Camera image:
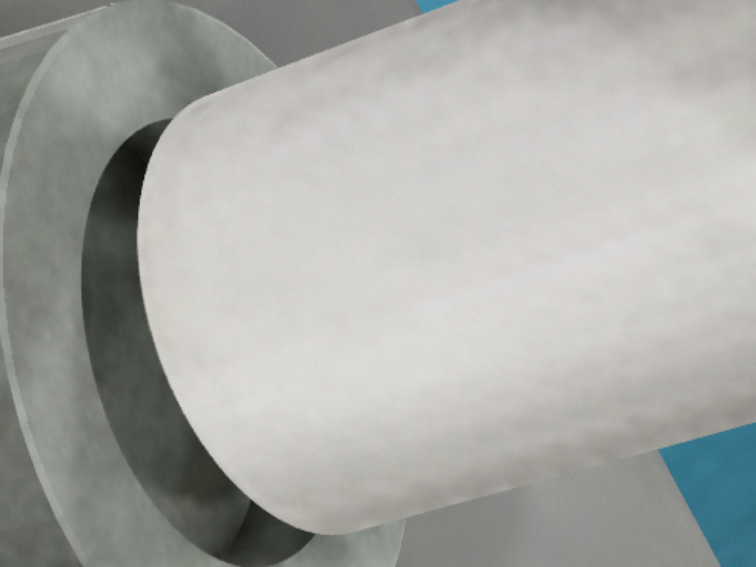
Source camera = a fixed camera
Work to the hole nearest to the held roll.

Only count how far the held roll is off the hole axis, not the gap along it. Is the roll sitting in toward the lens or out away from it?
in
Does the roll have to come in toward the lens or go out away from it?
out
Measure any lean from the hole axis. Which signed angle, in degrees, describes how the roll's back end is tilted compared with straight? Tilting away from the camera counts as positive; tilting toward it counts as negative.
-2°
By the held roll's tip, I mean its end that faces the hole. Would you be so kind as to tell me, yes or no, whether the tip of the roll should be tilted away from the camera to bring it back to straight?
No
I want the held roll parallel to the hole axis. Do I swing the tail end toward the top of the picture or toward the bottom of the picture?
down
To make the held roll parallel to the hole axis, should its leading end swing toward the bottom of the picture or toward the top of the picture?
up
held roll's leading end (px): (282, 312)
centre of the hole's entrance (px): (221, 341)
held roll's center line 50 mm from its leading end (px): (573, 214)
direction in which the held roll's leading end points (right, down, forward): [-0.78, 0.28, 0.56]
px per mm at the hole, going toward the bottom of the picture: 6.9
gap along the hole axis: 13 mm
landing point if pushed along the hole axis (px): (206, 331)
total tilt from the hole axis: 5 deg
